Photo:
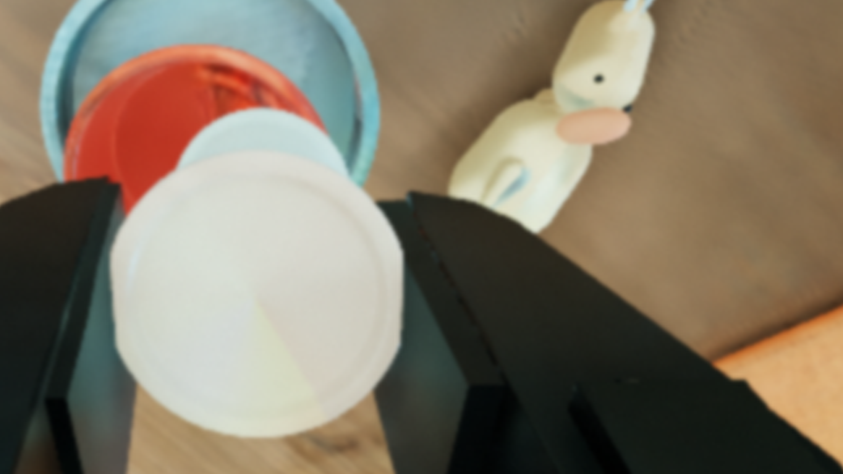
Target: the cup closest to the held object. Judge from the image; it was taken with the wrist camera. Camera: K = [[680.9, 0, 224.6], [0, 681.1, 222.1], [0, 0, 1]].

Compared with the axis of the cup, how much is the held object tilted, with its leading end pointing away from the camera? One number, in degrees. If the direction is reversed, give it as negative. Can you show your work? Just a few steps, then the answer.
Leading end at (260, 197)
30 mm back along its center line: (257, 247)
If it were straight, that would be at (253, 286)
The difference has a component of 37.8 px closer to the camera
At about 7.15 px/mm, that's 37.8 / 7.15 = 5.3 mm
Its back end leans asin(5.3 / 30) = 10° that way, so its leading end points farther from the camera
=> 10
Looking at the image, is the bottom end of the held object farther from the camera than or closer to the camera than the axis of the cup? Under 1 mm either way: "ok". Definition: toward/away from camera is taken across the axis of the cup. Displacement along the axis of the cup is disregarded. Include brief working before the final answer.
Leading end at (260, 197), cup at (197, 186)
Gap along the axis ≈ 4.3 mm
Pushed straight in, it lands at (261, 187)
Its miss has a component of 11.7 px closer to the camera
Scale that way ≈ 5.42 px/mm
Offset = 11.7 / 5.42 = 2.2 mm
=> Closer
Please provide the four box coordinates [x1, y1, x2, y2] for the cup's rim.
[75, 61, 322, 294]
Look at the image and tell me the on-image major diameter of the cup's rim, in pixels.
250 px
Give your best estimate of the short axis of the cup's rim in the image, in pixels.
230 px
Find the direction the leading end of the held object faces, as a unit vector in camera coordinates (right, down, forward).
[0.06, -0.24, 0.97]
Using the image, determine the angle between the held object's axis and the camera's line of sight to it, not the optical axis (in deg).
12 degrees
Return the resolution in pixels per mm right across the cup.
5.8
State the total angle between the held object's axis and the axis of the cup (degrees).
10 degrees
